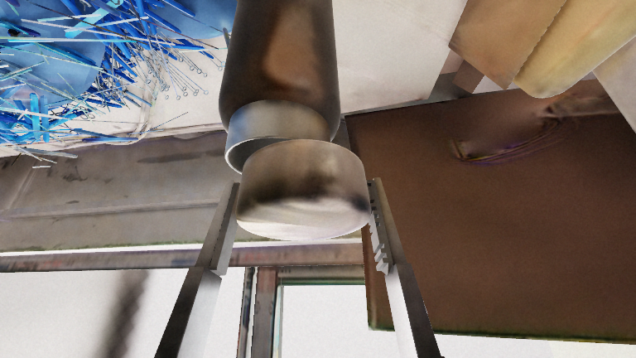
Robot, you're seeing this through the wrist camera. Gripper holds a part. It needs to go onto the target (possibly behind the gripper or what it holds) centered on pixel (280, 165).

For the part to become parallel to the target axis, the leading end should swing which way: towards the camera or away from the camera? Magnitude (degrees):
Towards, 8°
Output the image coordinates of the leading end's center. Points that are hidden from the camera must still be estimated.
[304, 178]
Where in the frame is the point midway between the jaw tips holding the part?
[304, 186]
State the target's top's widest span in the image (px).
107 px
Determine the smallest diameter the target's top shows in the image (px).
47 px
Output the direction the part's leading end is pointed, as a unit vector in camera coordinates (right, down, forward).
[-0.04, -0.86, 0.51]
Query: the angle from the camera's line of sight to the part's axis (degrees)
59°
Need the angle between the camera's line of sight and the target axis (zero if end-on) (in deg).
64°
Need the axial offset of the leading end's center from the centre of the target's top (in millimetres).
7.3 mm
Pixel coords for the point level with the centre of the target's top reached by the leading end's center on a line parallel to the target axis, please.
[304, 167]
